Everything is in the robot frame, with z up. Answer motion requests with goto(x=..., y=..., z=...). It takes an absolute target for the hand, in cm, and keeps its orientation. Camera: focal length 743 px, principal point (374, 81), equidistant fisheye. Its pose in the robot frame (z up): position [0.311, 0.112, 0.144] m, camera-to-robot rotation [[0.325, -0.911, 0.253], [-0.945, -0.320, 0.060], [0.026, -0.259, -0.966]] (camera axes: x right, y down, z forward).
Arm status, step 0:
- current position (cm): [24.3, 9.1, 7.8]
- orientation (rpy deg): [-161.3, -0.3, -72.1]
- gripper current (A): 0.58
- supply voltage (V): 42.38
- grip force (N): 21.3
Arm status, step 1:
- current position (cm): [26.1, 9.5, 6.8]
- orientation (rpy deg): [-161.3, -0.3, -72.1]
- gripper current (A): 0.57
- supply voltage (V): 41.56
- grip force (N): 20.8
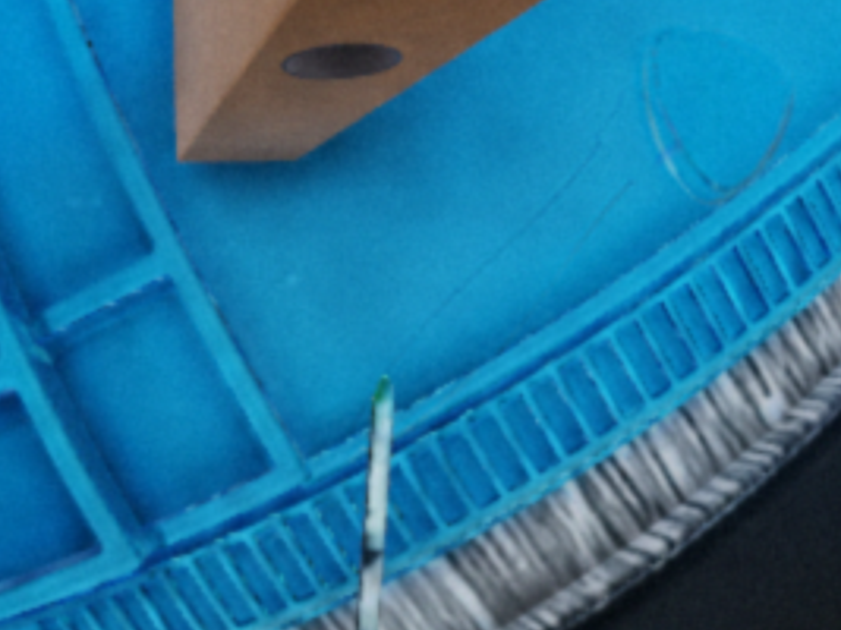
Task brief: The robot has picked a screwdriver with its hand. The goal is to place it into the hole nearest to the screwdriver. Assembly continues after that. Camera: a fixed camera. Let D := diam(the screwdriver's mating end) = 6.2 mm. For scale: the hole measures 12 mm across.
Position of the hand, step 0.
[24.3, 9.1, 7.8]

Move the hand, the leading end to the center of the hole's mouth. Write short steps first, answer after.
Now at [26.1, 9.5, 6.8]
Move by [3.0, 1.5, 0.4]
x: 26.1 + 3.0 = 29.1
y: 9.5 + 1.5 = 11.0
z: 6.8 + 0.4 = 7.2
Answer: goto(x=29.1, y=11.0, z=7.2)

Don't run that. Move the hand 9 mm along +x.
goto(x=27.0, y=9.5, z=6.8)
